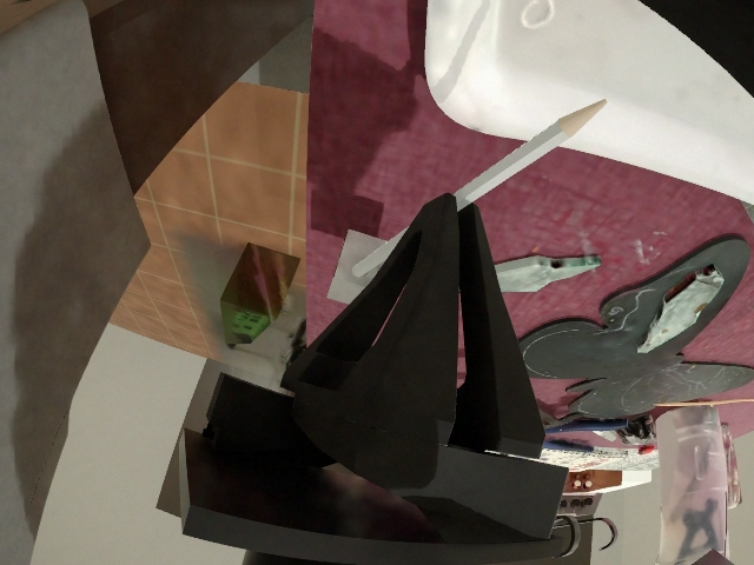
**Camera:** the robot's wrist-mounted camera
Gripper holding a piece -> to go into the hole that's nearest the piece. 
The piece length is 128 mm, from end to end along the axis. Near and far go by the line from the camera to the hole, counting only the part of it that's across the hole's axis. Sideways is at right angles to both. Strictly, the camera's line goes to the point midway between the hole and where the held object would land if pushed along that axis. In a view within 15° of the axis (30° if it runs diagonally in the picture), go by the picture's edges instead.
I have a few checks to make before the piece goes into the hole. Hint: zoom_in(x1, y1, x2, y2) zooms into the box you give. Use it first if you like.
zoom_in(280, 230, 400, 350)
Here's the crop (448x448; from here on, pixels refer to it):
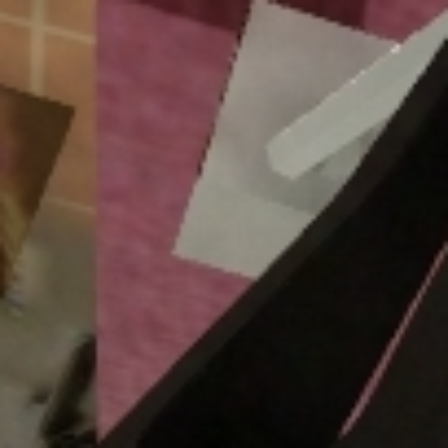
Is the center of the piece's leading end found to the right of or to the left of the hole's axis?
Left
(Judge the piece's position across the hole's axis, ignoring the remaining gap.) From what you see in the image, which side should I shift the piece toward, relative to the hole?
The right
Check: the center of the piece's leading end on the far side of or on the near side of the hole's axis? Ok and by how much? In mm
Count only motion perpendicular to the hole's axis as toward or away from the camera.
Near side, 7 mm
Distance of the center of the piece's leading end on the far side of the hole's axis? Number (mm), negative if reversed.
-7
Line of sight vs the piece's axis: 35°
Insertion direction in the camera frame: [-0.21, 0.32, 0.92]
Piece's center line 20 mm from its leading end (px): (370, 96)
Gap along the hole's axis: 8 mm
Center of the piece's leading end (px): (287, 155)
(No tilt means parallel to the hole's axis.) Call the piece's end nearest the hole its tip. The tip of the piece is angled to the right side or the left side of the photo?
It is angled to the left side.
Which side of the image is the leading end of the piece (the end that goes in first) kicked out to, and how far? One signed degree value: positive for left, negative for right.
16°
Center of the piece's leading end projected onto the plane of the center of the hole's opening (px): (277, 176)
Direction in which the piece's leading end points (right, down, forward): [-0.51, 0.31, 0.80]
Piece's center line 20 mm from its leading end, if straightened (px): (317, 92)
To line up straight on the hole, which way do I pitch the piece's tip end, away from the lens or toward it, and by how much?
Away from the lens, 9°
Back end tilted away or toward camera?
away
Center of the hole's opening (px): (325, 141)
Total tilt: 18°
